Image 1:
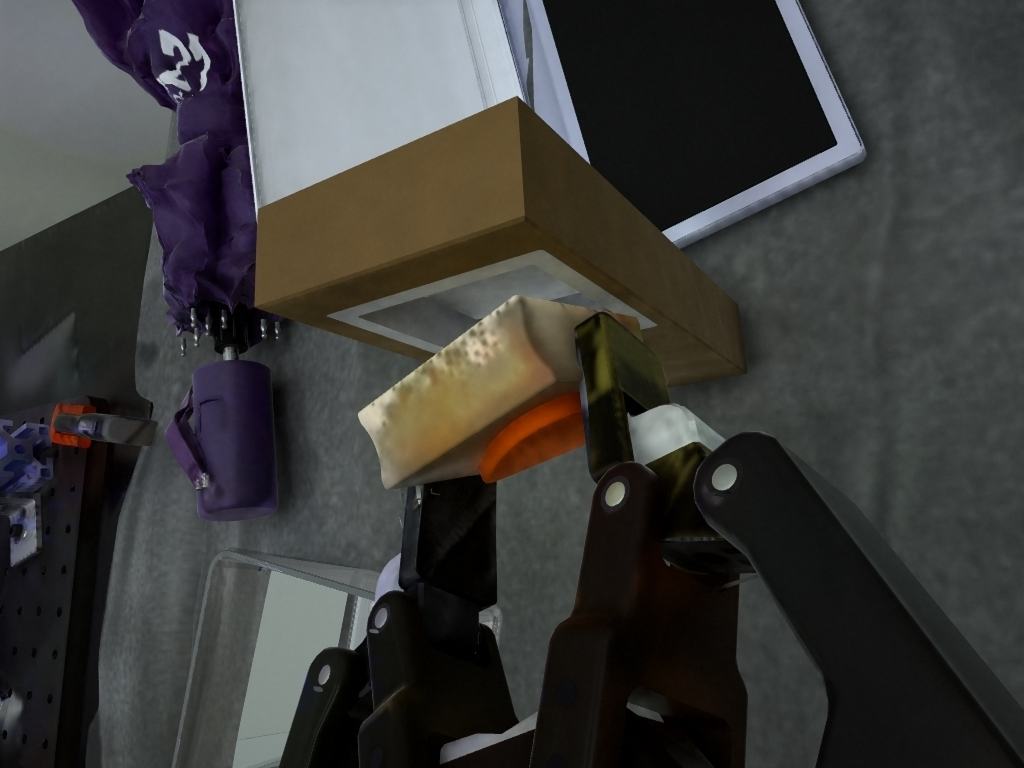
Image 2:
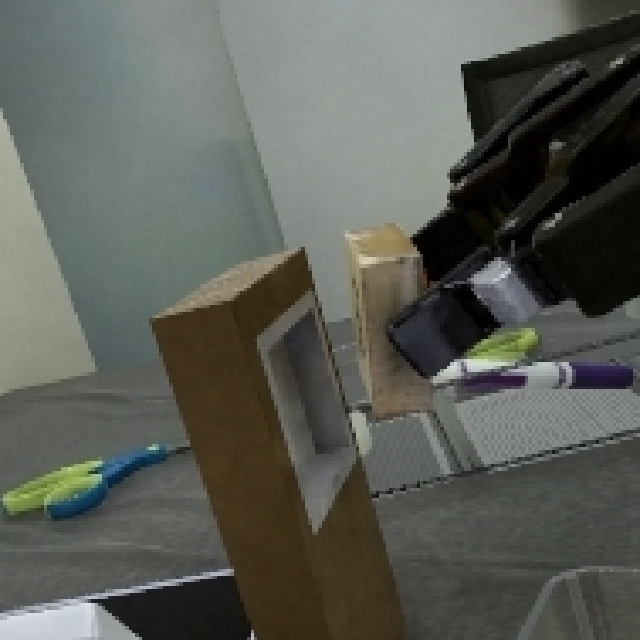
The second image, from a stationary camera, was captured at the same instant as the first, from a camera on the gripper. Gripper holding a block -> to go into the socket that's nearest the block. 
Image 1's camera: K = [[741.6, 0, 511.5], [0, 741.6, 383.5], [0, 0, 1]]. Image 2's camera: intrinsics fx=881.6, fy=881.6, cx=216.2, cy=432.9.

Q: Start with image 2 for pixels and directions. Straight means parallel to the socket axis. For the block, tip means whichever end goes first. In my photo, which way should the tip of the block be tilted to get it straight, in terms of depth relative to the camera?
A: Away from the camera
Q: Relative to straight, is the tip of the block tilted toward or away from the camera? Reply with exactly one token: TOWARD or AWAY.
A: TOWARD
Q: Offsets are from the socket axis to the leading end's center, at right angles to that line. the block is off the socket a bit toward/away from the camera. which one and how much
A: away, 7.3 mm
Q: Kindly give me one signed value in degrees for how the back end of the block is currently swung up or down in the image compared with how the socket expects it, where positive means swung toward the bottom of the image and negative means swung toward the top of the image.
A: +2°
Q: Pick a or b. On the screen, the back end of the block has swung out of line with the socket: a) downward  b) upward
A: a
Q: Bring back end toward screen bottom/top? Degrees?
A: Toward screen top, 2°
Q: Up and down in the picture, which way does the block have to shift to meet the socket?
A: Down
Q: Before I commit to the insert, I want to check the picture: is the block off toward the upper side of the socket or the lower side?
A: It's off toward the upper side in the picture.
